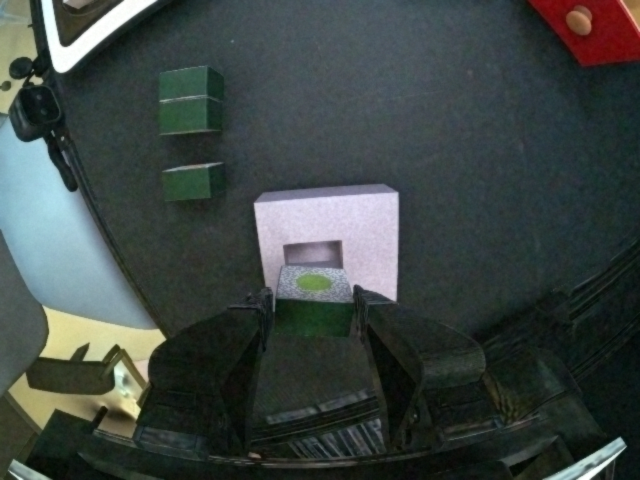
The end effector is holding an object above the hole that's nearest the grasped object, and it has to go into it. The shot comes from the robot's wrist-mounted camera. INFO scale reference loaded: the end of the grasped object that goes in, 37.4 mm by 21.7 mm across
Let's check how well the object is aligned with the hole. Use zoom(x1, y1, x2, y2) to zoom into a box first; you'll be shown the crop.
zoom(240, 190, 380, 330)
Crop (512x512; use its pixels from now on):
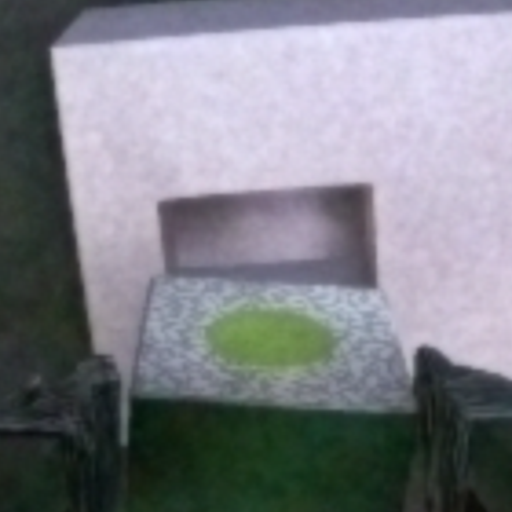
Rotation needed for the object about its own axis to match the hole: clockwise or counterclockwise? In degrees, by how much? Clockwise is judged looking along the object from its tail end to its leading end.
Counterclockwise, 8.9°
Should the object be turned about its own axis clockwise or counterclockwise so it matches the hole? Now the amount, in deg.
Counterclockwise, 8.9°
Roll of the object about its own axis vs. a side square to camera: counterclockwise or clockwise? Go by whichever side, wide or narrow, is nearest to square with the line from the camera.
Clockwise
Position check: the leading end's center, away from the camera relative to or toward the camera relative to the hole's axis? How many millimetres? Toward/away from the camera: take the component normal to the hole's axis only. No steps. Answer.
Away, 4 mm
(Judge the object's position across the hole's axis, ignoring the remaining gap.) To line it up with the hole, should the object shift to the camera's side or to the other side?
the camera's side
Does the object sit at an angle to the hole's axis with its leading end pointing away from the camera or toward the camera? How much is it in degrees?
Toward, 1.2°
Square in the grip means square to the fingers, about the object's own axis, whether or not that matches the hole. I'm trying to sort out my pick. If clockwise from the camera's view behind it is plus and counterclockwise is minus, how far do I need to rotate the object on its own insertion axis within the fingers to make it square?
-3.9°
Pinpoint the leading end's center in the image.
(263,338)
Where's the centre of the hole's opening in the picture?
(269,250)
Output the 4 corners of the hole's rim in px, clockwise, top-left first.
(156,198), (373,181), (378,300), (170,316)
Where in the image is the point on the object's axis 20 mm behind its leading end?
(265,403)
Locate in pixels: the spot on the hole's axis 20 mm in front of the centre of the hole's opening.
(271,295)
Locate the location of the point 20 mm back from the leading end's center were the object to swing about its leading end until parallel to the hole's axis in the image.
(264,400)
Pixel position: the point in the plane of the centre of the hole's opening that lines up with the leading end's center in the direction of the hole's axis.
(261,268)
